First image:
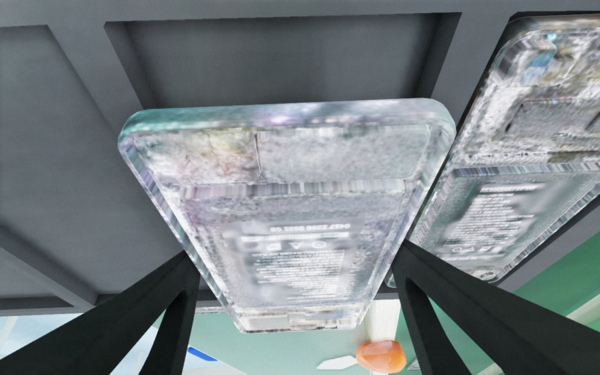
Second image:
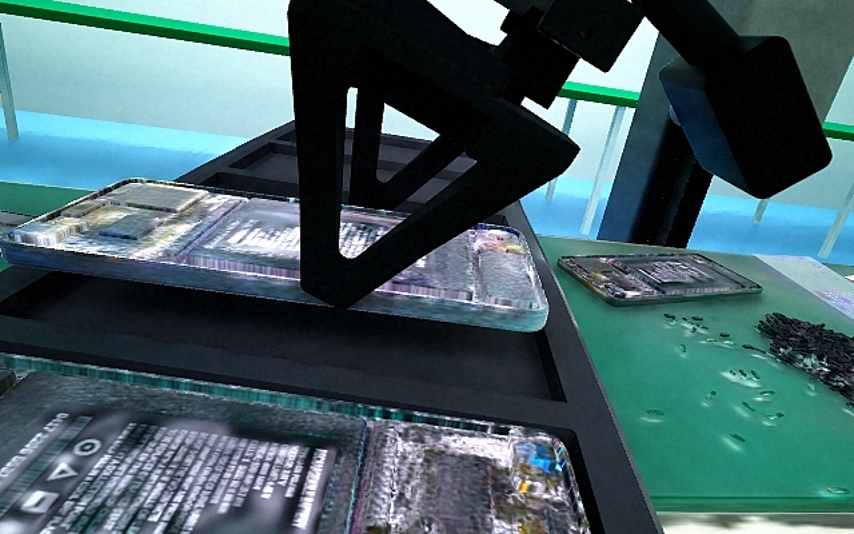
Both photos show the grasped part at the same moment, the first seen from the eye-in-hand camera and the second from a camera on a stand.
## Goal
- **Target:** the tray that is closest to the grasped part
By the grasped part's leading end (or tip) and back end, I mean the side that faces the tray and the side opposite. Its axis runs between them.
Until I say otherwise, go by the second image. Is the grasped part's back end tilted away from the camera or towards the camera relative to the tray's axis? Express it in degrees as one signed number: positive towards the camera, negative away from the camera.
0

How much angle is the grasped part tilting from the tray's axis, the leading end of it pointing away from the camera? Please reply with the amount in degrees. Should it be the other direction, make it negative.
0

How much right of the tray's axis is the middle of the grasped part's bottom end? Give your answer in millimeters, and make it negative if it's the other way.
-3.6

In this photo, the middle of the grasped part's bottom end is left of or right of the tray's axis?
Left

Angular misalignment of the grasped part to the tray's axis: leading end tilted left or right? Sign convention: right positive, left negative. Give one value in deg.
1

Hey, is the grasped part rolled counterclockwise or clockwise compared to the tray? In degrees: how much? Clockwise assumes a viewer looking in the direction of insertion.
0°

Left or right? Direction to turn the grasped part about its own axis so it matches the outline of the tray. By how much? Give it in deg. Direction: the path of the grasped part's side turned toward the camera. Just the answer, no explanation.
0°
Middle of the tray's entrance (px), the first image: (293, 224)
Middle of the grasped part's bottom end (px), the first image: (296, 263)
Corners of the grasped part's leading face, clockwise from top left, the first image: (113, 107), (457, 93), (357, 316), (241, 322)
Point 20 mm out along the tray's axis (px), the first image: (294, 264)
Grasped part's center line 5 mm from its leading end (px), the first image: (296, 275)
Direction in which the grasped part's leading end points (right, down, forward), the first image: [-0.05, -0.78, 0.63]
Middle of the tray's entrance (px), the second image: (310, 297)
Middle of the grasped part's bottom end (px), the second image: (303, 252)
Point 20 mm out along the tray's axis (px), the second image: (313, 248)
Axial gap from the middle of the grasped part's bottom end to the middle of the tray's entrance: 18.1 mm
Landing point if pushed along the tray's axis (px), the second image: (300, 296)
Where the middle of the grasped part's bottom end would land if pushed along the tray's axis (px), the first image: (294, 228)

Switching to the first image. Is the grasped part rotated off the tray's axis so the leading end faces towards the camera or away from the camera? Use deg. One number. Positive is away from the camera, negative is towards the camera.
-2

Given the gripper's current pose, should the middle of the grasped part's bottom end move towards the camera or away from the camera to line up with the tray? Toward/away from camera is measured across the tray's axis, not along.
Towards
